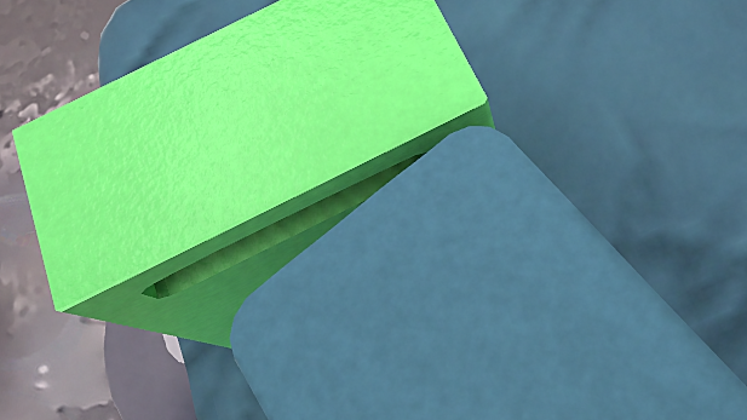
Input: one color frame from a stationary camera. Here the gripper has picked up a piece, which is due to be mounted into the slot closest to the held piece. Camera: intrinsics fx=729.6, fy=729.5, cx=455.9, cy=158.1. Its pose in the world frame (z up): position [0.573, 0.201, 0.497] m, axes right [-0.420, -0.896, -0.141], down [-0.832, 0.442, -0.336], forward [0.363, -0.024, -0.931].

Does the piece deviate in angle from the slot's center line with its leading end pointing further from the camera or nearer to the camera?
Further

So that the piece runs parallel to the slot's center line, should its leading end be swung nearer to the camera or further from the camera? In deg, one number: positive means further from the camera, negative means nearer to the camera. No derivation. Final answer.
-10

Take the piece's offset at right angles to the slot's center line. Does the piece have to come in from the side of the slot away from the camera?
No

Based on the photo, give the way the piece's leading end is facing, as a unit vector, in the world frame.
[0.97, 0.22, -0.14]

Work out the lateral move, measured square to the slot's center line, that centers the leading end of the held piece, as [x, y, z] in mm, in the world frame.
[0.0, 13.5, -10.5]

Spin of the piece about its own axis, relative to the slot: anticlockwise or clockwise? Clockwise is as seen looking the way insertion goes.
Anticlockwise

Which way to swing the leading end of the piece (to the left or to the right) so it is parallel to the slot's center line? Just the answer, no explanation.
Right

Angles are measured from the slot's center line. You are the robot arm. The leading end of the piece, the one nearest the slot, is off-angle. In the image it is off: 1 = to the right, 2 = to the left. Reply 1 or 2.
2

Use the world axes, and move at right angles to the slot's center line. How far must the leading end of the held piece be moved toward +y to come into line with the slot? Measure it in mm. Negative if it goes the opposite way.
+13.5

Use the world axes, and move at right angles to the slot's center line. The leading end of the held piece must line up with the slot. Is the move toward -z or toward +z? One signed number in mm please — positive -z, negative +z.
+10.5
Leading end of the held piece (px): (356, 221)
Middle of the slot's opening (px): (290, 226)
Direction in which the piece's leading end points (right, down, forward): [-0.58, -0.66, 0.47]
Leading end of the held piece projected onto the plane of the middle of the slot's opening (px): (338, 177)
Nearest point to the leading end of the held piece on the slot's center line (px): (306, 267)
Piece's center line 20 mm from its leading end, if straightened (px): (402, 326)
